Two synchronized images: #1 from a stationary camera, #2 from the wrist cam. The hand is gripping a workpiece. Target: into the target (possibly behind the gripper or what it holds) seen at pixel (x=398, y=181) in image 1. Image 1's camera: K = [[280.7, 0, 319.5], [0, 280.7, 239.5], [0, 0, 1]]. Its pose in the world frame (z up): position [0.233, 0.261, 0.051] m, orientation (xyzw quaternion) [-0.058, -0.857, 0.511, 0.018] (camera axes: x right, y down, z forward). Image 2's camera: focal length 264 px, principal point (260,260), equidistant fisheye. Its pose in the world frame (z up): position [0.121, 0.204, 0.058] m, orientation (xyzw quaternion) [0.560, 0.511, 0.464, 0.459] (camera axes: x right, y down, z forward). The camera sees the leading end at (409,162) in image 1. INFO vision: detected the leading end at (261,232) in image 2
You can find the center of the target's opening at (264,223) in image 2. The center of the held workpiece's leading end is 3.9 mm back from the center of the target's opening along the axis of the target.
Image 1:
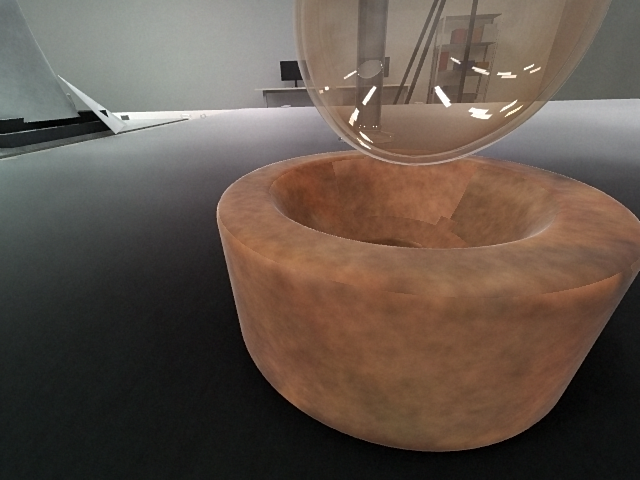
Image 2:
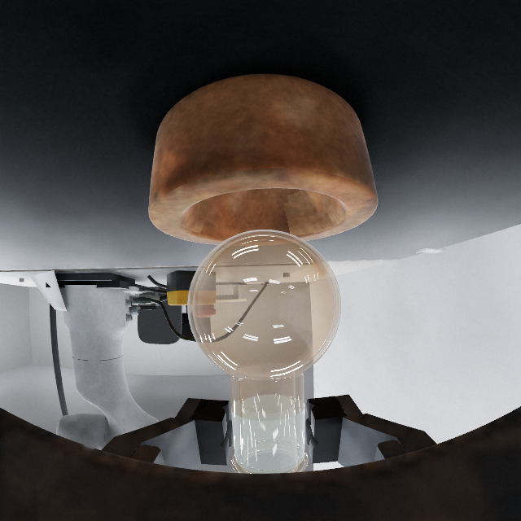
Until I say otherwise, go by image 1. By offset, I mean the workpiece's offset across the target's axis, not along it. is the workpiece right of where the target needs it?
yes

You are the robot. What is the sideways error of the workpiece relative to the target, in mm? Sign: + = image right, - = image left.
+1.8 mm
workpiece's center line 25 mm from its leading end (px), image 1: (428,20)

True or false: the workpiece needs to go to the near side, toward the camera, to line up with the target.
True
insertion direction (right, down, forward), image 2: [-0.05, -0.99, 0.15]
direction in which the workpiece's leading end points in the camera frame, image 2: [-0.03, -0.99, 0.17]

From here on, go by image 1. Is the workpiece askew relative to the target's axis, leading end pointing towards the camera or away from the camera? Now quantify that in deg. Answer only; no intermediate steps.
towards, 1 deg

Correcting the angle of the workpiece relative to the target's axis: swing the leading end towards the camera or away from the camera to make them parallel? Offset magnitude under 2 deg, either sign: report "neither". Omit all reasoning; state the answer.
neither
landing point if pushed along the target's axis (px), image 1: (407,180)
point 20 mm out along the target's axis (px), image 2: (267,281)
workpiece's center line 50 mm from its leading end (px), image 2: (267,383)

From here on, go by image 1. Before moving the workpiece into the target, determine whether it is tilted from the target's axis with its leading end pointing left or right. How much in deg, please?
left, 1 deg
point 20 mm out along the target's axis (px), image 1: (409,78)
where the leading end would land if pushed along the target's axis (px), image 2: (261,221)

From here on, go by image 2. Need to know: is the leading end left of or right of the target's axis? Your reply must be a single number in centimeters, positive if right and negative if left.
-0.10
